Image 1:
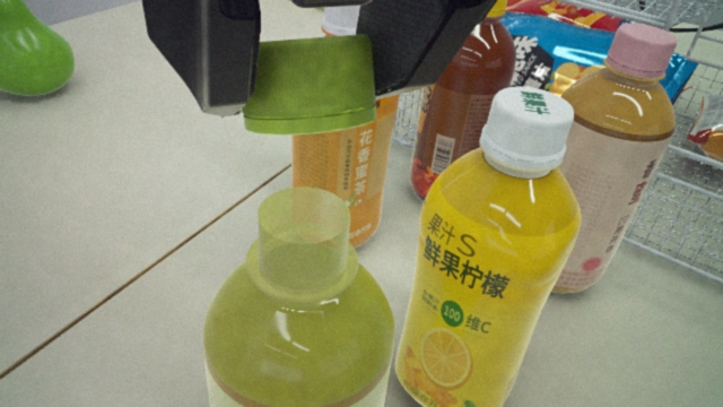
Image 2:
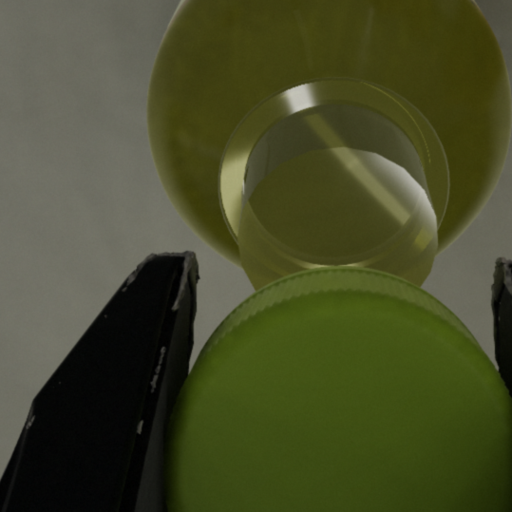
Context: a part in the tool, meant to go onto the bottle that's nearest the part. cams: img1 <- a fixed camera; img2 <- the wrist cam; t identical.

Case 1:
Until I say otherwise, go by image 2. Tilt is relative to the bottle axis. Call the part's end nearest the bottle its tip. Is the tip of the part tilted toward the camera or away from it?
away
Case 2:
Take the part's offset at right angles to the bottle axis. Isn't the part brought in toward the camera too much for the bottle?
No
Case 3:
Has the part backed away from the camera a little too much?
Yes
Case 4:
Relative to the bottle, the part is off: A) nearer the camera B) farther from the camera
B
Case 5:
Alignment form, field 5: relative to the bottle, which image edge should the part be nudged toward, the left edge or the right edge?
Right edge
